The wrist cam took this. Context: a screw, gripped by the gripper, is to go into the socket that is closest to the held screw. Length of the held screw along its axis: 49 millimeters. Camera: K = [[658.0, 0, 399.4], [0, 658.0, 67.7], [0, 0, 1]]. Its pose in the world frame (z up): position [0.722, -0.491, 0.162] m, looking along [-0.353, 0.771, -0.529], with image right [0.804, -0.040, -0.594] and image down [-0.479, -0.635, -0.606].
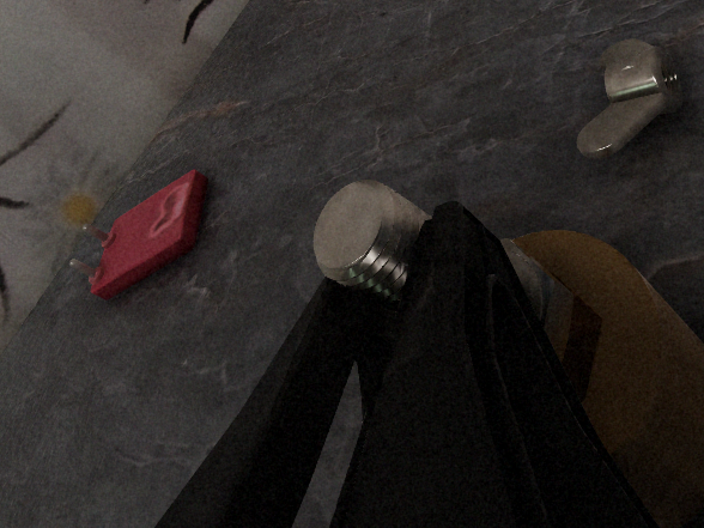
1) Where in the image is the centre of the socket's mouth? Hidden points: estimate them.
(533, 343)
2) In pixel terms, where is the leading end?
(512, 323)
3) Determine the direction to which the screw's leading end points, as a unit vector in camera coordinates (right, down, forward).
[0.60, 0.53, 0.60]
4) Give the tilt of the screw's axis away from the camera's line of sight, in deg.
33°
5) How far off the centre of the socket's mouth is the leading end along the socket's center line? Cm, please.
1.2 cm
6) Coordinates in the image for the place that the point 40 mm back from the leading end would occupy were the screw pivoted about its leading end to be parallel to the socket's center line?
(387, 223)
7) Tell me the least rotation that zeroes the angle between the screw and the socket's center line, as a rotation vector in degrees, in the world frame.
[-6, 1, 0]
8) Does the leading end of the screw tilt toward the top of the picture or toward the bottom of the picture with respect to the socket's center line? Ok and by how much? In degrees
up, 4°
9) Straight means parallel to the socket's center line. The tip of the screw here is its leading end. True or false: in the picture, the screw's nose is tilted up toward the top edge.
True
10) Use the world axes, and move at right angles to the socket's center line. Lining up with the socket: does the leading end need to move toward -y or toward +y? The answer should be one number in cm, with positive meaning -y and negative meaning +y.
-0.2
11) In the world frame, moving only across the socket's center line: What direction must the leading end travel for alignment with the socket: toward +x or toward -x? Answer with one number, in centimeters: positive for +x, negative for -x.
-0.2
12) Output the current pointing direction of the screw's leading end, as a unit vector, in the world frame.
[0.02, 0.10, -1.00]
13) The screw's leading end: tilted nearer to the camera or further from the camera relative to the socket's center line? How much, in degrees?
further, 4°
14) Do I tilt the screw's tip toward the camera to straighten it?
Yes.
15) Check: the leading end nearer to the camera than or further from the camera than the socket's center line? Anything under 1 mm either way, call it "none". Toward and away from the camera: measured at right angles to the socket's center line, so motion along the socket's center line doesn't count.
nearer
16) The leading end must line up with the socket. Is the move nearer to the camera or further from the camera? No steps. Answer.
further
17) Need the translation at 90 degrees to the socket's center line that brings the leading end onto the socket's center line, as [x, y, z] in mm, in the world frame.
[-2.0, 1.6, 0.0]
